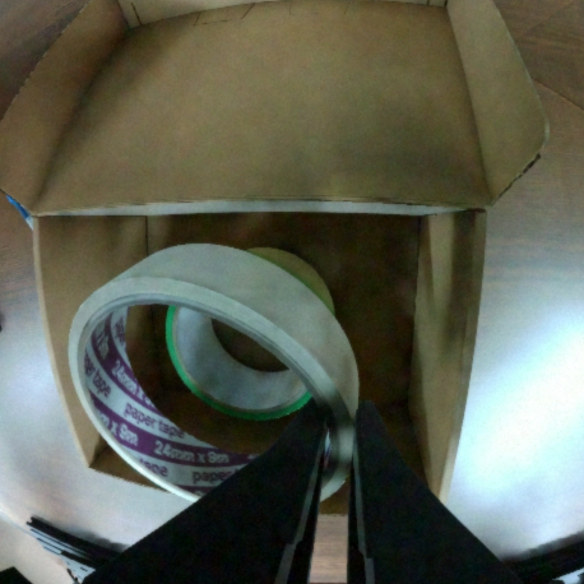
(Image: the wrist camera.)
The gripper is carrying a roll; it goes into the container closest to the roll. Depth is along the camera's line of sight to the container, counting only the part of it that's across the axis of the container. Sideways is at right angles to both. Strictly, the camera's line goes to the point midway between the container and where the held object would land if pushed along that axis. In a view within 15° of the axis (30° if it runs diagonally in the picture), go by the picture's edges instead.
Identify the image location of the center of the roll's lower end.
(222, 377)

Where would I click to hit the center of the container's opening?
(214, 382)

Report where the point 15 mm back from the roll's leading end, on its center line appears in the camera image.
(205, 407)

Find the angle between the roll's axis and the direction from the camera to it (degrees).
44

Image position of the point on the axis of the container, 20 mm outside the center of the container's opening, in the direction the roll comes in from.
(193, 409)

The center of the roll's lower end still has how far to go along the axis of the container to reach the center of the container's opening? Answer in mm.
13 mm

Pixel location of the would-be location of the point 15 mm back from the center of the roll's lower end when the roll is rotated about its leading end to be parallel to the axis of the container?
(205, 399)

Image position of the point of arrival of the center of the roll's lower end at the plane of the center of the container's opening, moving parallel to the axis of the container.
(234, 361)

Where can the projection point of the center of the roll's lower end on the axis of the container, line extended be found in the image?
(201, 399)

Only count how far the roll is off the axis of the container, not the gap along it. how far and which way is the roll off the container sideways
1 mm right

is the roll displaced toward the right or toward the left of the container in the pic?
toward the right

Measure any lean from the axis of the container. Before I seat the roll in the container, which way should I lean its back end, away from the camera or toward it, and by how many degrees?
Toward the camera, by 10 degrees.

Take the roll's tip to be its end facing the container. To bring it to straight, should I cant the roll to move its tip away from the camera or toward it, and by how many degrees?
Tip away from the camera, 10°

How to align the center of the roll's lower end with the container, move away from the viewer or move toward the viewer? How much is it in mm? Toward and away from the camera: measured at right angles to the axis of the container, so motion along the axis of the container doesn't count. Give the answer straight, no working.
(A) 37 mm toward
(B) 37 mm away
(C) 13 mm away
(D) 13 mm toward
C

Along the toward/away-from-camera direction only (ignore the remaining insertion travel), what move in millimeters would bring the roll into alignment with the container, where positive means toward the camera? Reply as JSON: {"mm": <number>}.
{"mm": -13}
